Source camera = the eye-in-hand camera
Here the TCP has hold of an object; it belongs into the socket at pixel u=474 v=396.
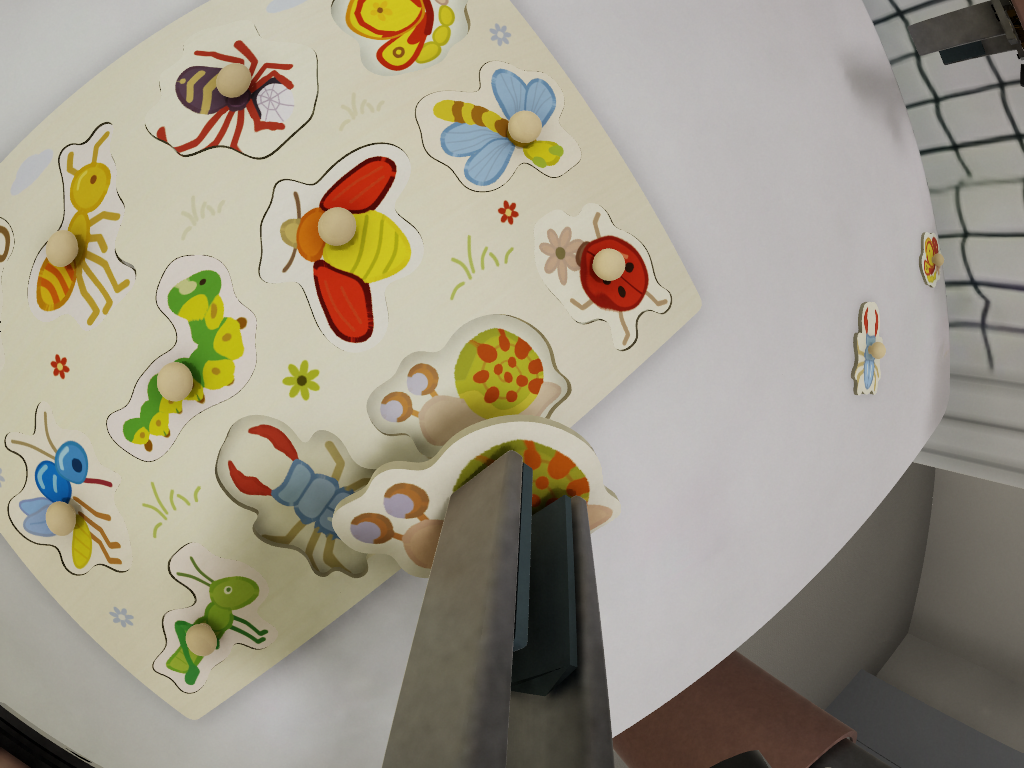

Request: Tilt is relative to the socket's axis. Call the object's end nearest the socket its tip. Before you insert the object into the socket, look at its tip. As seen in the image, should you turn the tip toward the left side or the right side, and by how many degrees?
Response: The left side, 13 degrees

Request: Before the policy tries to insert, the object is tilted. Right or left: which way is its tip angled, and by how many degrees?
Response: Right, 13 degrees

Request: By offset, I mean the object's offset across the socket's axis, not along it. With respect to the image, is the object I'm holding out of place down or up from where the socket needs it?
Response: down

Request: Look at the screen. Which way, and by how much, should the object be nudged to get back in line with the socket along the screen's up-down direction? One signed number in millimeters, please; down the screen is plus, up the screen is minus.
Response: -23.3 mm

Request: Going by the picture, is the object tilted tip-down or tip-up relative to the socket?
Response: tip-up

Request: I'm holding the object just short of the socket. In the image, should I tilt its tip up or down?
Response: Down
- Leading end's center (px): [476, 511]
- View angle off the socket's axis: 18°
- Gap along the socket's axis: 48.0 mm
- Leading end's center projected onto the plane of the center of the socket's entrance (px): [437, 463]
